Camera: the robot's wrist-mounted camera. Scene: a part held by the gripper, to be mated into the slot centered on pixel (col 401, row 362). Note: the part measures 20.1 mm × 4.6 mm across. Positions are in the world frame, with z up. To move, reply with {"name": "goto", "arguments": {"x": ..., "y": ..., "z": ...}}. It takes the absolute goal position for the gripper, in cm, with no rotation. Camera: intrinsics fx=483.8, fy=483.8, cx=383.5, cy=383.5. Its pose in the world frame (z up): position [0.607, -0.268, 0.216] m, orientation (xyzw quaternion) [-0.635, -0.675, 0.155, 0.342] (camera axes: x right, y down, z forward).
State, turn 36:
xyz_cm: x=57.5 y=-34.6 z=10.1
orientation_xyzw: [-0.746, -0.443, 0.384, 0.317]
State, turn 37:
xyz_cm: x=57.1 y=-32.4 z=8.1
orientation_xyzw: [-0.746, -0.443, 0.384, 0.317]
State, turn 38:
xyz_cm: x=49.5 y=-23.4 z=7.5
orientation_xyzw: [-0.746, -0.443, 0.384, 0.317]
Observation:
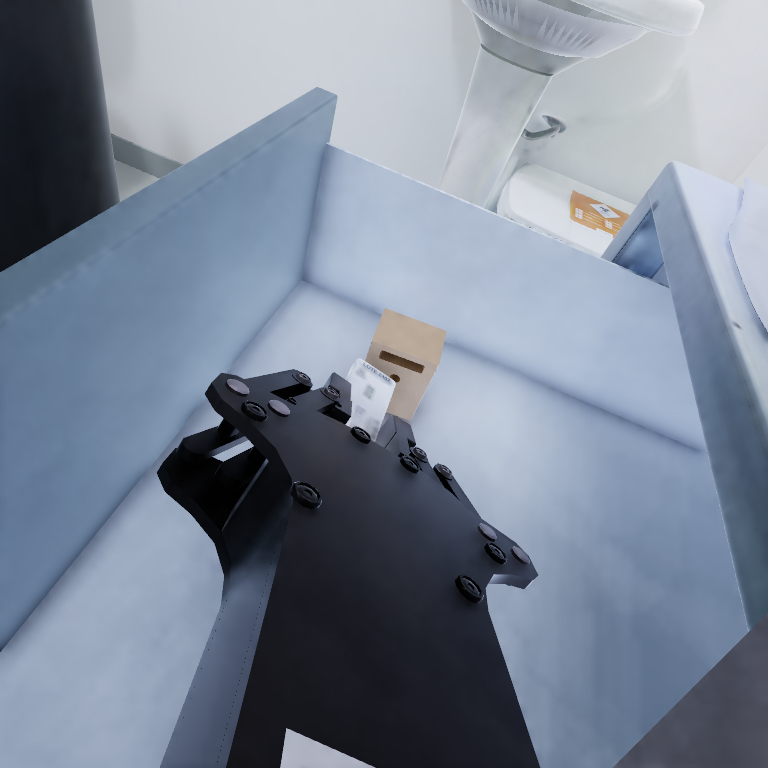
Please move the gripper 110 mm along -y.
{"name": "goto", "arguments": {"x": 49.5, "y": -34.4, "z": 7.5}}
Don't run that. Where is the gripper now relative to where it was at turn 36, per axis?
x=-8.0 y=11.2 z=-2.6
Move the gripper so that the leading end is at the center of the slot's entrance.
{"name": "goto", "arguments": {"x": 48.7, "y": -22.2, "z": 7.6}}
